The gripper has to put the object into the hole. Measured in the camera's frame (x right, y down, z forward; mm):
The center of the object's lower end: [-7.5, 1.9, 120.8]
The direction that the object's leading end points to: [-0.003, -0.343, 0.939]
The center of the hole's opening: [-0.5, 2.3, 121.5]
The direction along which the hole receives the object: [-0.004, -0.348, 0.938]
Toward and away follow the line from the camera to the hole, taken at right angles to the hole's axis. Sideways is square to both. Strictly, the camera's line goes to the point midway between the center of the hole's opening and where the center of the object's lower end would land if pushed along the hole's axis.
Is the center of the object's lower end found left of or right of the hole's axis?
Left
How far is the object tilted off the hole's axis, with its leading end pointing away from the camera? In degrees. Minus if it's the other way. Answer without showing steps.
0
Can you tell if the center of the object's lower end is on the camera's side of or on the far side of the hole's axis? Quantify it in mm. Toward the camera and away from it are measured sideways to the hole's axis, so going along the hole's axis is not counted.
0 mm
